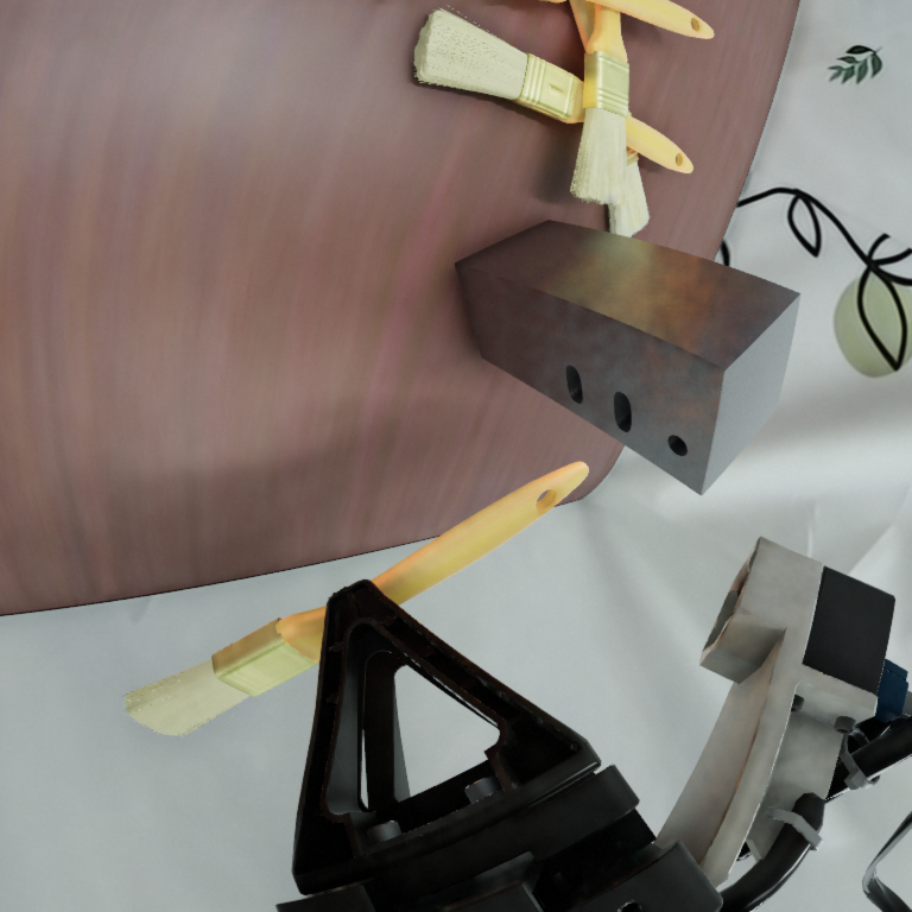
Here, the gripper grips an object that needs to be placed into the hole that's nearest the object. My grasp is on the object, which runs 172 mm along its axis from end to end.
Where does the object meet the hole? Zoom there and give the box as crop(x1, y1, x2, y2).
crop(400, 310, 720, 630)
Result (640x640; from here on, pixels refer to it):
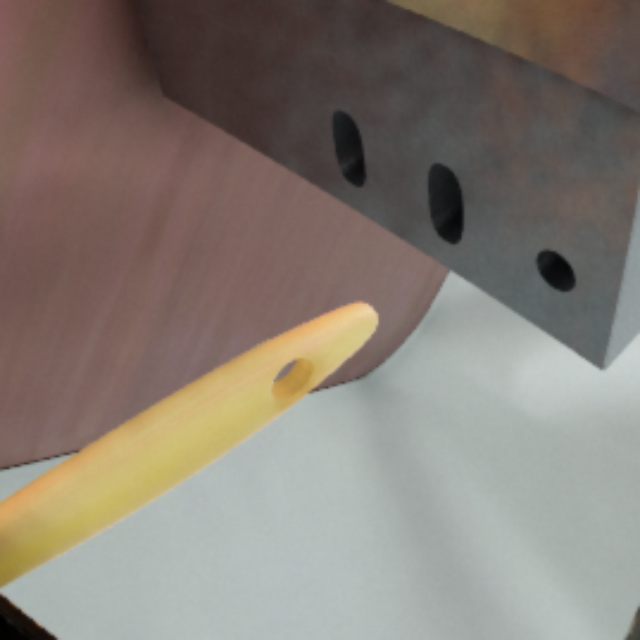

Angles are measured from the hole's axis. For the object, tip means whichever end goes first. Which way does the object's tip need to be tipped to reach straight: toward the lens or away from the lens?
Away from the lens, by 5°.

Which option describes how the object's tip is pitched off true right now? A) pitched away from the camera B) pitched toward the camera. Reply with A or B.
B

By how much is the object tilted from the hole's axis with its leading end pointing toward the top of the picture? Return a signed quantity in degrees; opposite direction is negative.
-5

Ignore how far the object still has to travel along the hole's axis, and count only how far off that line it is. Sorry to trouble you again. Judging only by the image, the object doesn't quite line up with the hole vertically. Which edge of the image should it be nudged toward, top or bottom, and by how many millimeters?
Top, 6.1 mm

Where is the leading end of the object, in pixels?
(374, 312)

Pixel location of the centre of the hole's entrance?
(445, 204)

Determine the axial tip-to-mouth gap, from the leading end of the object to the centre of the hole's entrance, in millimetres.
22.8

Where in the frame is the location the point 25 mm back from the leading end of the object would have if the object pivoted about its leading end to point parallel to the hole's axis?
(254, 407)

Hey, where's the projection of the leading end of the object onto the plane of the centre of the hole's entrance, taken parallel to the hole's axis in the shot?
(467, 234)
